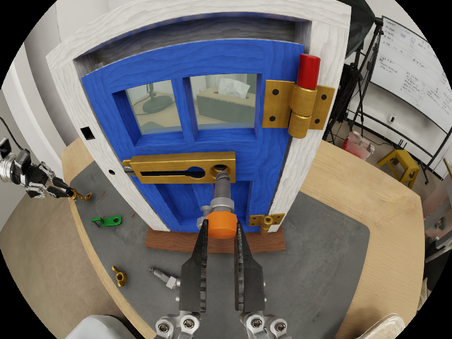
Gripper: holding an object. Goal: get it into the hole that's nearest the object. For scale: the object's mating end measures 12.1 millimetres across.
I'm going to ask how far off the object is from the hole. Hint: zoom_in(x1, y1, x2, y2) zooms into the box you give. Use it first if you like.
zoom_in(170, 120, 270, 220)
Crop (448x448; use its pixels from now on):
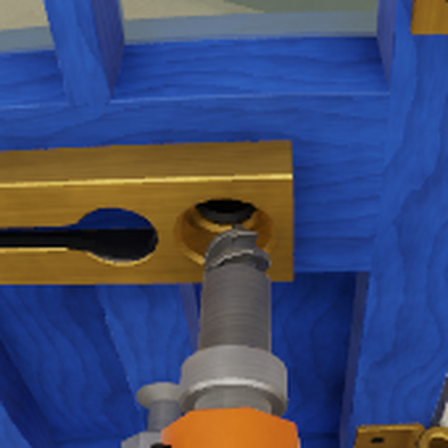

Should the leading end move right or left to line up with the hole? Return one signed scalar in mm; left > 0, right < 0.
2.4
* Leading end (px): (238, 227)
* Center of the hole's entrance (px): (225, 233)
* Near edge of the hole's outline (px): (225, 200)
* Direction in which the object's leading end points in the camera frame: [0.01, -0.74, 0.68]
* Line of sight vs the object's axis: 48°
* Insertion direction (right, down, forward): [0.01, -0.74, 0.68]

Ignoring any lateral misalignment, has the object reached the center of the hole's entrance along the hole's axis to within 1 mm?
Yes
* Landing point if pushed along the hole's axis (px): (238, 225)
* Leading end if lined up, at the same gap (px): (224, 235)
